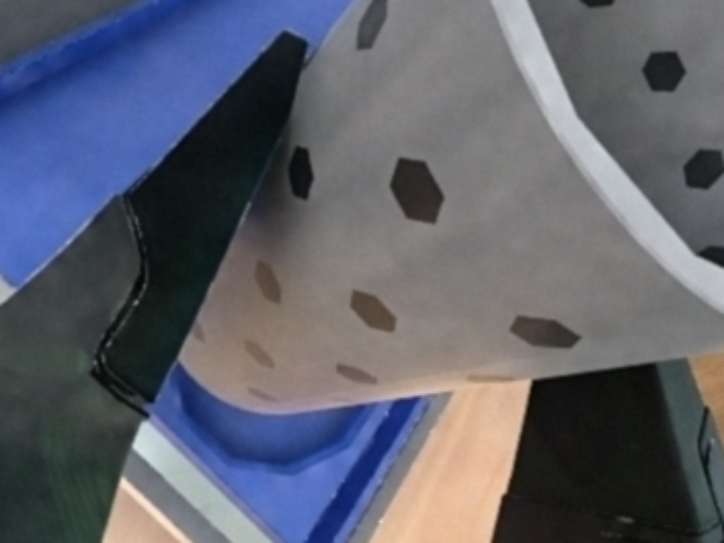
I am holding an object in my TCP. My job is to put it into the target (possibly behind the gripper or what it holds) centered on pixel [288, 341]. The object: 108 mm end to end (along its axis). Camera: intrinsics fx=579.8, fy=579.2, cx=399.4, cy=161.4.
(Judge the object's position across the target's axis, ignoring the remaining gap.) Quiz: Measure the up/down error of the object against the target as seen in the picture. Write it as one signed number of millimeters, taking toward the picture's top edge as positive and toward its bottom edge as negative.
+14 mm
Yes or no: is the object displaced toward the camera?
Yes
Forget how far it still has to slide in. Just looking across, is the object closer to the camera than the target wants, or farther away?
closer
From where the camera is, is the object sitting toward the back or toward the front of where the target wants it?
front
